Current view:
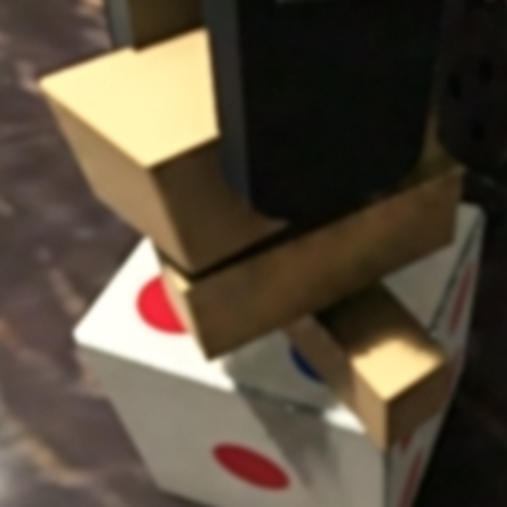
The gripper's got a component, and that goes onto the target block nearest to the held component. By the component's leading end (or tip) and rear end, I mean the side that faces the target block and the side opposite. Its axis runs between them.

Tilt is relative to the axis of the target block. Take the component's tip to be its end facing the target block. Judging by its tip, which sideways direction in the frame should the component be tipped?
Left

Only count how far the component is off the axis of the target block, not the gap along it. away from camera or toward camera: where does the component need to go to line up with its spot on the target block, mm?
away from camera, 2.0 mm

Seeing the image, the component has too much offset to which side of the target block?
The left

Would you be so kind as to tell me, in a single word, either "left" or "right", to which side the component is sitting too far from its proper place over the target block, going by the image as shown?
left

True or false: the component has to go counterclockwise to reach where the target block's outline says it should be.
False.

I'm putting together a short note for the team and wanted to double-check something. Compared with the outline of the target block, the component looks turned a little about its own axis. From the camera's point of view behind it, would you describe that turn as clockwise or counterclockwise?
Counterclockwise

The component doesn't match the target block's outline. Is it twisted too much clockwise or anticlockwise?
anticlockwise
